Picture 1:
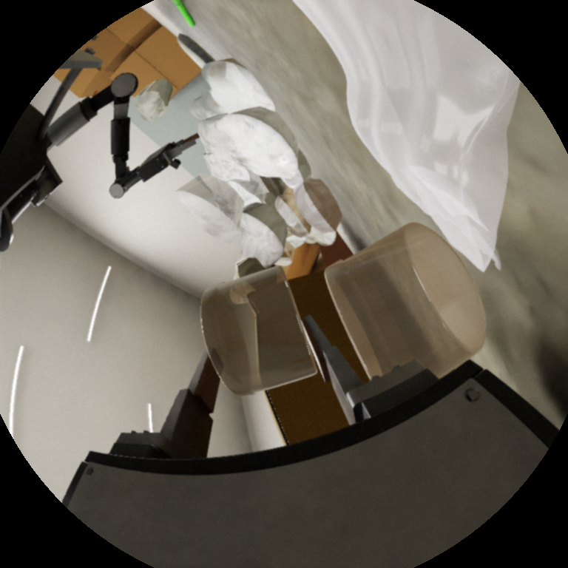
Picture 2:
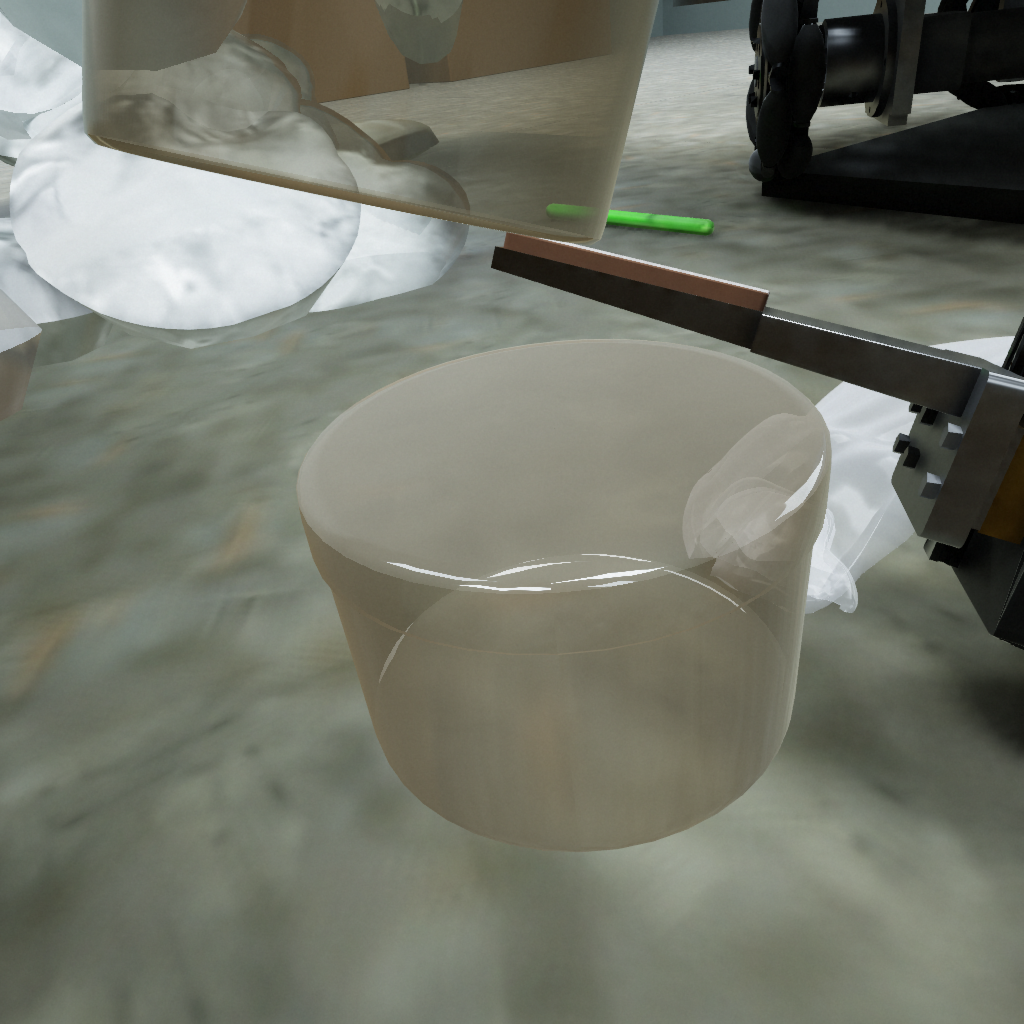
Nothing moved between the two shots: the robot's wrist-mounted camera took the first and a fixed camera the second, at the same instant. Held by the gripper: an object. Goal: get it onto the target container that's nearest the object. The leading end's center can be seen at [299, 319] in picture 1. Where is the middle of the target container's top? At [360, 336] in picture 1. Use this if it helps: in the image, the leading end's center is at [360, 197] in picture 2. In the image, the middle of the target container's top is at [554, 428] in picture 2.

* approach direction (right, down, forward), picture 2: [0.11, 0.85, 0.52]

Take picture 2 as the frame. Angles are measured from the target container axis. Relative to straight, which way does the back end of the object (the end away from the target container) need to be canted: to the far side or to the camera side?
Camera side

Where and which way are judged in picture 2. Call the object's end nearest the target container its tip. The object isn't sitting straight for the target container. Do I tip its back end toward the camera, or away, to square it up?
Toward
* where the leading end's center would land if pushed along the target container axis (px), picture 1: [343, 295]
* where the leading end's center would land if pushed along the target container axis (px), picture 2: [399, 393]

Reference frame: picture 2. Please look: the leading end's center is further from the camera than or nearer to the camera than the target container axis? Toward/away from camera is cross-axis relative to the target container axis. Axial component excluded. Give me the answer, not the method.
further
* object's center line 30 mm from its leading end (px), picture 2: [382, 14]
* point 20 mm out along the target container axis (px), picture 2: [544, 321]

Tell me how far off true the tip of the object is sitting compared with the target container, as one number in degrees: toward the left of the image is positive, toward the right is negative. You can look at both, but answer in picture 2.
18°

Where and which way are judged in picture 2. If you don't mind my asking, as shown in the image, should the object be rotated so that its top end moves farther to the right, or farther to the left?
Its top end should move 18° farther to the left.

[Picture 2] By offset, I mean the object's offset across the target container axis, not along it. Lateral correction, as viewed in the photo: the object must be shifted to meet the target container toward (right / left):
Right

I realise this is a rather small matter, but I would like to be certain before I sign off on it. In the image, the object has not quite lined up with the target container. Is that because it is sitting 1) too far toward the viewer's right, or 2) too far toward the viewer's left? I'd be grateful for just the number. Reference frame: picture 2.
2
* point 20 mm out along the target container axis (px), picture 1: [332, 349]
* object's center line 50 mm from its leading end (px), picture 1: [241, 337]

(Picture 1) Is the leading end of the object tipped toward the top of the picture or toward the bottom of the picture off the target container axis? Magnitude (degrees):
down, 7 deg

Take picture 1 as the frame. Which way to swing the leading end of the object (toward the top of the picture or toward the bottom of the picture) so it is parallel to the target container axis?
up
